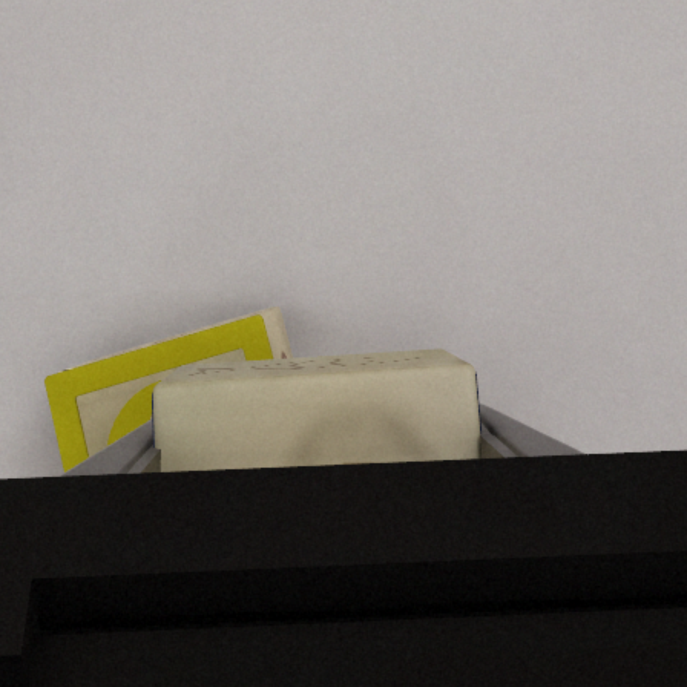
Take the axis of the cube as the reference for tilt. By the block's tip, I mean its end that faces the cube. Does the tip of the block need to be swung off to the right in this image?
Yes.
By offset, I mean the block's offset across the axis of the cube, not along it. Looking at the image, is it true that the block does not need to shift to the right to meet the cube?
Yes
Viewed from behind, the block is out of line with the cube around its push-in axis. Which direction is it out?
Clockwise
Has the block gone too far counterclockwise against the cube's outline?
No
